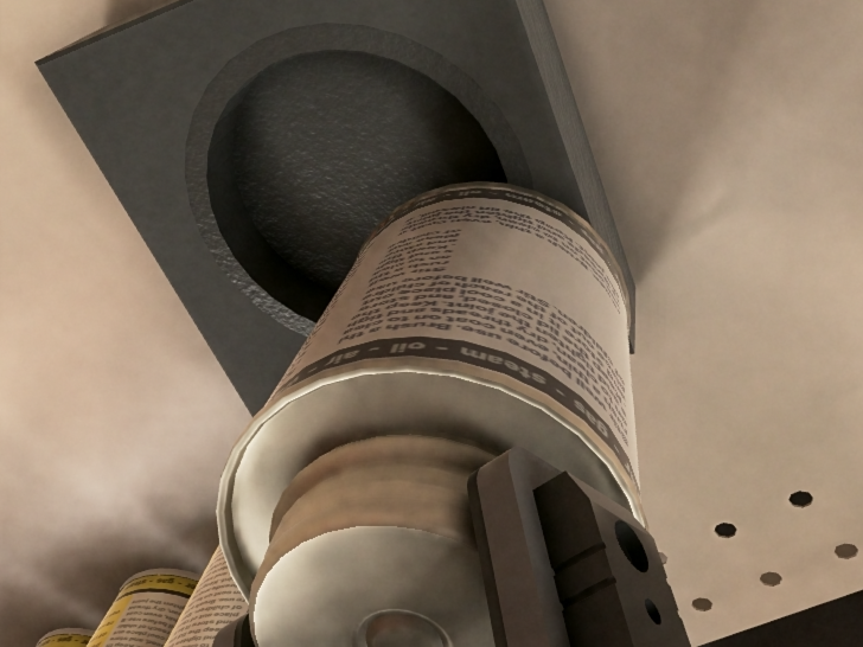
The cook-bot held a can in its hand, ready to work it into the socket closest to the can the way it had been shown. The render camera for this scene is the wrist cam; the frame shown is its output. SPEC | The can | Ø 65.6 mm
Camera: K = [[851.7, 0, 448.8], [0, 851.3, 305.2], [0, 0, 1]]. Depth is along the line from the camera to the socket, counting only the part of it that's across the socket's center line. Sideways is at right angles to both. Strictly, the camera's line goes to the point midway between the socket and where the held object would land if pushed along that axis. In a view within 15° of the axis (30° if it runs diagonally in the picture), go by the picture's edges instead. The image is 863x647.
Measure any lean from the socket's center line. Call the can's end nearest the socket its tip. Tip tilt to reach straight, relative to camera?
7.0° toward the camera.
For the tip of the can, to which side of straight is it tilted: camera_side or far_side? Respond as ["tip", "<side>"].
["tip", "far_side"]
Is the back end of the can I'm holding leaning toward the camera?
Yes.
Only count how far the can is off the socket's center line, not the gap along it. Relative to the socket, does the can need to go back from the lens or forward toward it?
Forward toward the lens, 9.8 mm.
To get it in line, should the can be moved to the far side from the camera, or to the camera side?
To the camera side, 9.8 mm.
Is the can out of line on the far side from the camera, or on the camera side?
On the far side from the camera, 9.8 mm.
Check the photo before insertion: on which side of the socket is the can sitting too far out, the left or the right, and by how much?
The right, 37.6 mm
